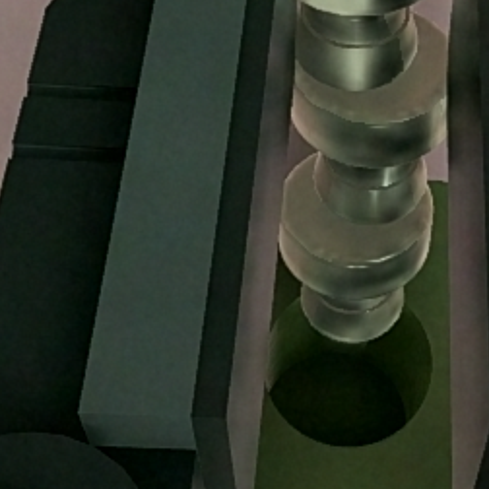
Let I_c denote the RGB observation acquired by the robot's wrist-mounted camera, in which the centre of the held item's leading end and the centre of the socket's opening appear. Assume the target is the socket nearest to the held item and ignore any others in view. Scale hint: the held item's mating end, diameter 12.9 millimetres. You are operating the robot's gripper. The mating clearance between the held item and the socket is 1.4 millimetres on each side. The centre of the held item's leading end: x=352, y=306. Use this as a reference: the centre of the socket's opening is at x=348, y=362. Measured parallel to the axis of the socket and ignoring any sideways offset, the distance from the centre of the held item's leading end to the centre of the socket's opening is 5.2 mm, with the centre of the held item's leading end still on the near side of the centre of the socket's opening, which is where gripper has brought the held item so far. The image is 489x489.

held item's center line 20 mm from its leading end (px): x=357, y=173
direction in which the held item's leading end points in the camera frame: [-0.09, 0.68, 0.73]
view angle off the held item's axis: 32°
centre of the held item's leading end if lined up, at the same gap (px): x=352, y=345
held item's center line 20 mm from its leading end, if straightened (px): x=370, y=224
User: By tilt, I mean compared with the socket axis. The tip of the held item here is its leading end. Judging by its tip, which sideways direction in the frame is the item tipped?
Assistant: Right
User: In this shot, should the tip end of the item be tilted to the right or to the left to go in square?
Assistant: It should be tilted to the left.
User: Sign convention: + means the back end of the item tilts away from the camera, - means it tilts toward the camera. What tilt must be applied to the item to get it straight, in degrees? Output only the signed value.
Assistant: -12
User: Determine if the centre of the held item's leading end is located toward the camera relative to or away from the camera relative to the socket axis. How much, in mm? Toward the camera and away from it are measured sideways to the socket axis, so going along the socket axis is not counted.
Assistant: 3.6 mm away
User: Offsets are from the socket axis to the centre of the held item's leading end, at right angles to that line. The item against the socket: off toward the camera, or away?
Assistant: away
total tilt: 14°
